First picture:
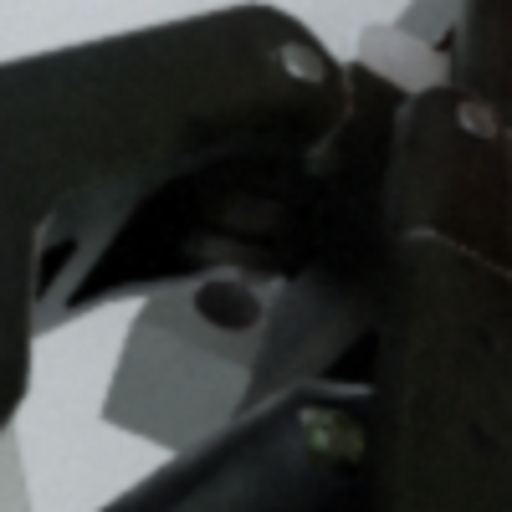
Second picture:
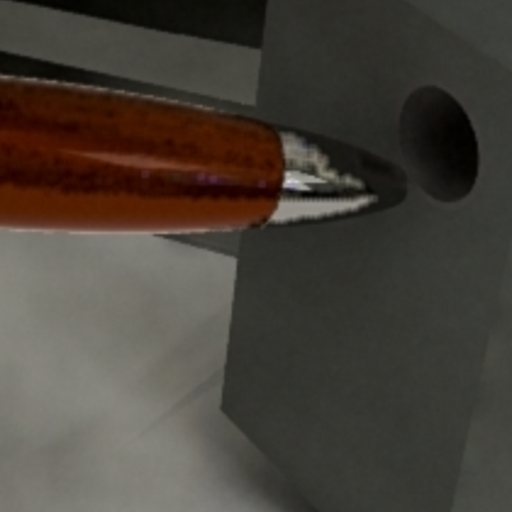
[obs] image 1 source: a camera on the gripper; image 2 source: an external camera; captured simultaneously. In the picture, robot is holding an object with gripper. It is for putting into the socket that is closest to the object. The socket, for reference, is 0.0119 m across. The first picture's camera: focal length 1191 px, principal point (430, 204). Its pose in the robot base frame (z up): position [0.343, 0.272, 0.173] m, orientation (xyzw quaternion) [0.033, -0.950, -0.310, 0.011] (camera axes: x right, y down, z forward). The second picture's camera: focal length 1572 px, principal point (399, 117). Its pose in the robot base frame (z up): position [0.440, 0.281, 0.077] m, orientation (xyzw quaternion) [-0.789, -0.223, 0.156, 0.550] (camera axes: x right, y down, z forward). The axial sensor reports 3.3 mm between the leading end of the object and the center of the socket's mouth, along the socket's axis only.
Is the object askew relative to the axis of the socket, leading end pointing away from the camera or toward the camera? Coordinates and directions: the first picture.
away

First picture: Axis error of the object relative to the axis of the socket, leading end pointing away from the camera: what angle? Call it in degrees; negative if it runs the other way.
14

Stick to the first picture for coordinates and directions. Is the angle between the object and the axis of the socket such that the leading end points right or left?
left

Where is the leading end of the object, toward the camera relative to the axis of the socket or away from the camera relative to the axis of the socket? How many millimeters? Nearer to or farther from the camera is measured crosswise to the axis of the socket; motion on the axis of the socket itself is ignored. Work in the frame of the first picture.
4.3 mm away

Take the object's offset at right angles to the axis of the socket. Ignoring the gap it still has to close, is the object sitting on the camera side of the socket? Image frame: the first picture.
No

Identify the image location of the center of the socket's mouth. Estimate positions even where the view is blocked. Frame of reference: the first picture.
(228, 304)

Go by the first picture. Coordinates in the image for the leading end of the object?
(247, 277)

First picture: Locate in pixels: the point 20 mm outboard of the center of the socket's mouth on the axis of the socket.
(263, 215)

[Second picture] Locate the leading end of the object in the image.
(400, 186)

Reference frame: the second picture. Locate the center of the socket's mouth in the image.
(437, 144)

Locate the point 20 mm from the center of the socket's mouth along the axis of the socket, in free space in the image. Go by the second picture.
(272, 196)

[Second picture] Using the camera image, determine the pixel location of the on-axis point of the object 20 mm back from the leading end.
(213, 170)

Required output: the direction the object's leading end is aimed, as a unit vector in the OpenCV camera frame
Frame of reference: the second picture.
[0.87, 0.09, 0.49]

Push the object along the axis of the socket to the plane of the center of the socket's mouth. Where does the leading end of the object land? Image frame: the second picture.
(426, 178)

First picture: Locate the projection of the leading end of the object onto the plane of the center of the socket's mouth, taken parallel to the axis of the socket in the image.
(241, 291)

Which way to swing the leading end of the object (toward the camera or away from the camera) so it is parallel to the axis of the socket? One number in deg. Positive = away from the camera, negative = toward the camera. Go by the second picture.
5

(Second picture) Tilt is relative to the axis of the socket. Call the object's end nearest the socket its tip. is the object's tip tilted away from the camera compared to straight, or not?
no

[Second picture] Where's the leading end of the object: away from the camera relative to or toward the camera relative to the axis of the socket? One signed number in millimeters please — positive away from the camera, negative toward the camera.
3.5

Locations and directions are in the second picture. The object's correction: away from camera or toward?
Toward the camera.

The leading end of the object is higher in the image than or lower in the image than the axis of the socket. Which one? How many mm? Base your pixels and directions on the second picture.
2.8 mm lower

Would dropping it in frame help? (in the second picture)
No
